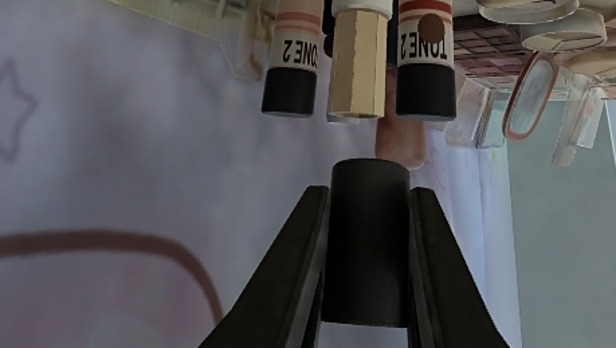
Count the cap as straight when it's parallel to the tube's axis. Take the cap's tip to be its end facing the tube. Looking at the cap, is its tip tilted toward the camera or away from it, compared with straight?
away
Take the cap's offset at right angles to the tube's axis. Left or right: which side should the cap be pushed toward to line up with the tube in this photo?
left
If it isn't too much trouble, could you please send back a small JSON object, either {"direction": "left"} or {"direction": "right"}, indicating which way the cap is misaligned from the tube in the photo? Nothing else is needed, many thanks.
{"direction": "right"}
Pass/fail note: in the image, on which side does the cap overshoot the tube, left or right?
Right
